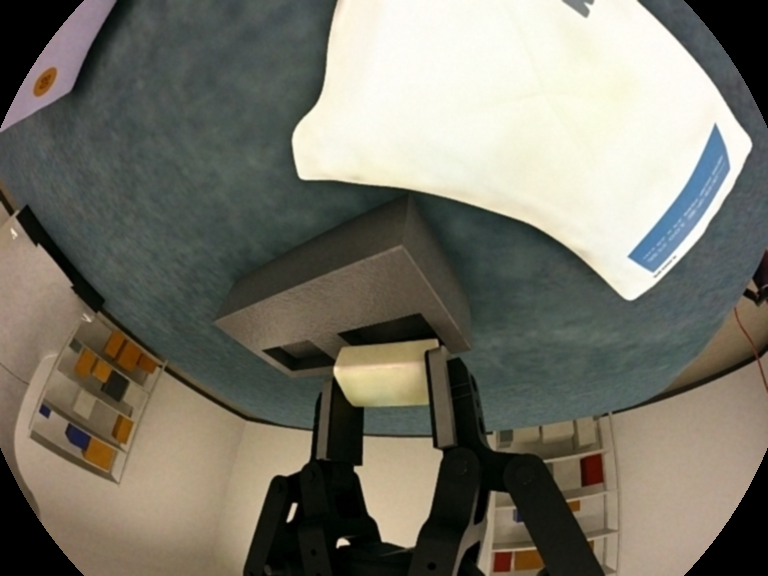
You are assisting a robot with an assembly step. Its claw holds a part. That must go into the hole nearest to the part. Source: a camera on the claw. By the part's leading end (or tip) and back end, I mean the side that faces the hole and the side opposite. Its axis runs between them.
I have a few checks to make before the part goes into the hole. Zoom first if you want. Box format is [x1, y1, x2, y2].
[300, 250, 510, 460]
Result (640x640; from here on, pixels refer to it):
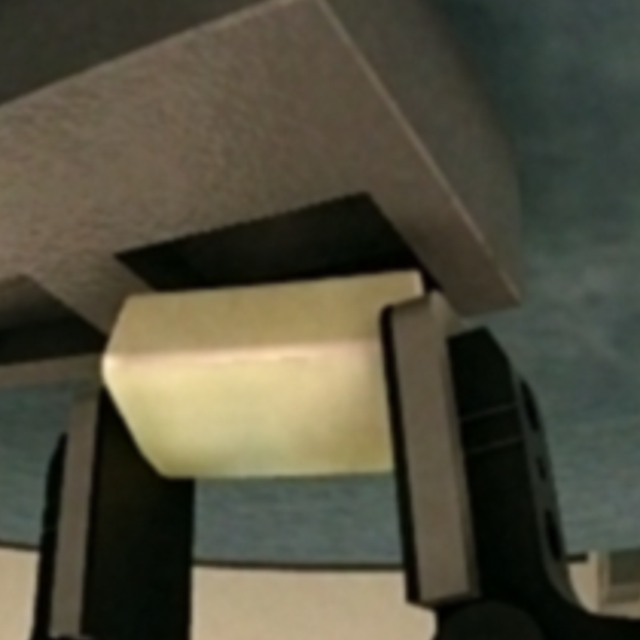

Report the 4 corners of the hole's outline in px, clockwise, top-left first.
(110, 254), (366, 191), (445, 292), (210, 336)

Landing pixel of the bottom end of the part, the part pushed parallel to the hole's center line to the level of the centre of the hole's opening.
(295, 275)

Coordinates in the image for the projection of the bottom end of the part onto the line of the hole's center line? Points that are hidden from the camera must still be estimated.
(267, 340)

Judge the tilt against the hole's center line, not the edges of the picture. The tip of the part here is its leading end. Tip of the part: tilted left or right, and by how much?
Right by 2.3°

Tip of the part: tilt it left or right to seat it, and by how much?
Left by 2.3°

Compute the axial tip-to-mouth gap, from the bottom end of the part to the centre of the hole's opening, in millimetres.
11 mm

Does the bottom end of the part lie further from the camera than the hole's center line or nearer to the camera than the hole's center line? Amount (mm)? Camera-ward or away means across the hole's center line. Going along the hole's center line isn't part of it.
Nearer, 1 mm

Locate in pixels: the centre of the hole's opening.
(276, 275)

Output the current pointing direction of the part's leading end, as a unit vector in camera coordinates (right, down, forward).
[0.15, -0.50, 0.85]

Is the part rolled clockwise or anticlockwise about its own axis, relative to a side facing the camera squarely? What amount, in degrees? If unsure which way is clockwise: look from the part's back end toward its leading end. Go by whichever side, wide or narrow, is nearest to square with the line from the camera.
Anticlockwise, 19.6°

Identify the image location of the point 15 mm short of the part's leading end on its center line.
(273, 420)

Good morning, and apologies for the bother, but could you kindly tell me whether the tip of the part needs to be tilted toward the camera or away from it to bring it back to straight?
Toward

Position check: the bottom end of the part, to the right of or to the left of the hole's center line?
Right

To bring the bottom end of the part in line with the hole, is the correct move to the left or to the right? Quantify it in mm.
Left, 3 mm

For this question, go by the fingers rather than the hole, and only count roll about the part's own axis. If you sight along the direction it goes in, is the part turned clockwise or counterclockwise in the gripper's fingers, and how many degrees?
Clockwise, 15.1 degrees

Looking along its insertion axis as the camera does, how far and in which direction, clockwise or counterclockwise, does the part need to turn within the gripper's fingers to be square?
It needs to turn 15.1° counterclockwise in the fingers.

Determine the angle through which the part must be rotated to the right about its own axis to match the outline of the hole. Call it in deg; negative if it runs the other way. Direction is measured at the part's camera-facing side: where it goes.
-15.1

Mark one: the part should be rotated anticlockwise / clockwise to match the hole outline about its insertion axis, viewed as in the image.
anticlockwise

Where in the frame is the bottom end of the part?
(287, 341)

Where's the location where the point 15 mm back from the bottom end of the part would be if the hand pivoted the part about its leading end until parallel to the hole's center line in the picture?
(275, 437)
